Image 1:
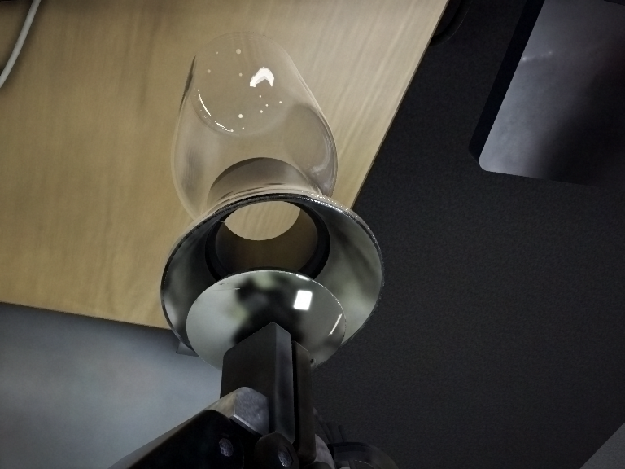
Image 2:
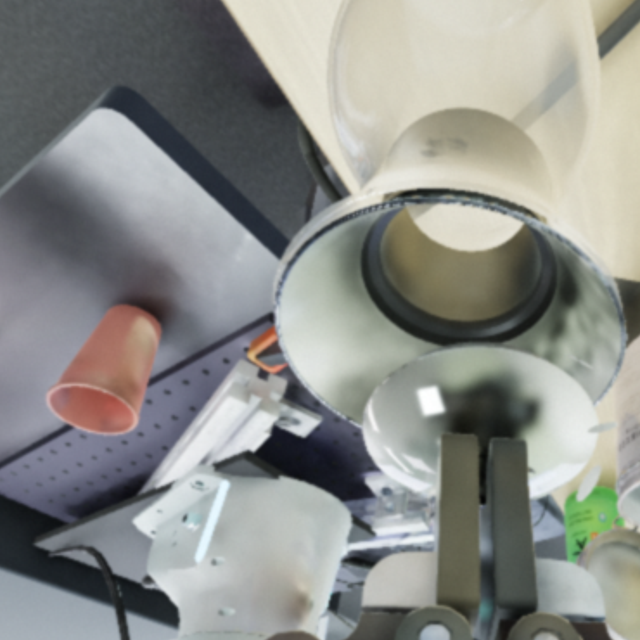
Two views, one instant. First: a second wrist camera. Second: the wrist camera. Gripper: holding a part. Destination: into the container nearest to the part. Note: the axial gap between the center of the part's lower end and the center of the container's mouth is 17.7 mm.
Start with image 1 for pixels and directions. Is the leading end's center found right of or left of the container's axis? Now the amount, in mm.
Left, 4.4 mm
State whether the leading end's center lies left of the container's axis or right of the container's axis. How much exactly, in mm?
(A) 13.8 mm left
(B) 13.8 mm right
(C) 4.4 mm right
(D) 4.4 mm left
D
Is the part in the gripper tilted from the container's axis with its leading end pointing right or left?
Right
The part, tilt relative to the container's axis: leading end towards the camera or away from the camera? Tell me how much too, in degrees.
Towards, 4 deg
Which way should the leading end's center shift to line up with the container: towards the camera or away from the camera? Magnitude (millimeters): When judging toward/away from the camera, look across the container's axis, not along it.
Away, 6.7 mm
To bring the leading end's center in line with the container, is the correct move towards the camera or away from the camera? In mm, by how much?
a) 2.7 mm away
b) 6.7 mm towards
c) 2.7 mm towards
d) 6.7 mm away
d
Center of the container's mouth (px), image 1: (276, 293)
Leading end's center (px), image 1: (267, 313)
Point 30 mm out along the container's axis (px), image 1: (286, 352)
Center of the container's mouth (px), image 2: (450, 353)
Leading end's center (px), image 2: (481, 415)
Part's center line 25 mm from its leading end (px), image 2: (479, 505)
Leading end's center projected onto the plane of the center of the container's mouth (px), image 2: (483, 357)
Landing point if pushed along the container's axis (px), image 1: (262, 281)
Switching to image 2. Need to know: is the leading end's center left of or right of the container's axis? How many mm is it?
Right, 8.0 mm
